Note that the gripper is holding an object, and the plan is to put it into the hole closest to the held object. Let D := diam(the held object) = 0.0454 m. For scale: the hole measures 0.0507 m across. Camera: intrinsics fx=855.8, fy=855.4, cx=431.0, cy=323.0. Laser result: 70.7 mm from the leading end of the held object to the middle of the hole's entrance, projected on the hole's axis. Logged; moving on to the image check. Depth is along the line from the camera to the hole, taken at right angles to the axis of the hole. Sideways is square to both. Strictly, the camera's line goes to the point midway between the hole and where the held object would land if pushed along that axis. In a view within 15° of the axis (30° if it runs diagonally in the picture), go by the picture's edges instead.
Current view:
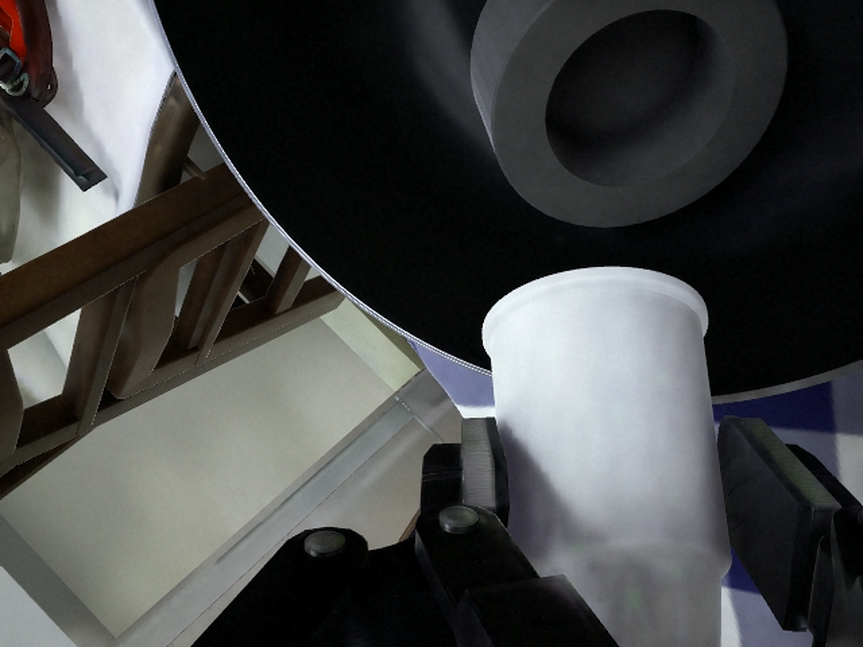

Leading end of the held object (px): [592, 326]
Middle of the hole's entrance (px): [639, 105]
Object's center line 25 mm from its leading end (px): [604, 439]
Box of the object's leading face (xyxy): [482, 265, 706, 375]
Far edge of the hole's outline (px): [671, 172]
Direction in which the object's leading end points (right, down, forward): [0.00, -0.87, 0.50]

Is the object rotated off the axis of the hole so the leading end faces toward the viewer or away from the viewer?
Toward

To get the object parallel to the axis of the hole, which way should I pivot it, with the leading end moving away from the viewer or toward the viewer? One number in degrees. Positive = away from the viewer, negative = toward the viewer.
12
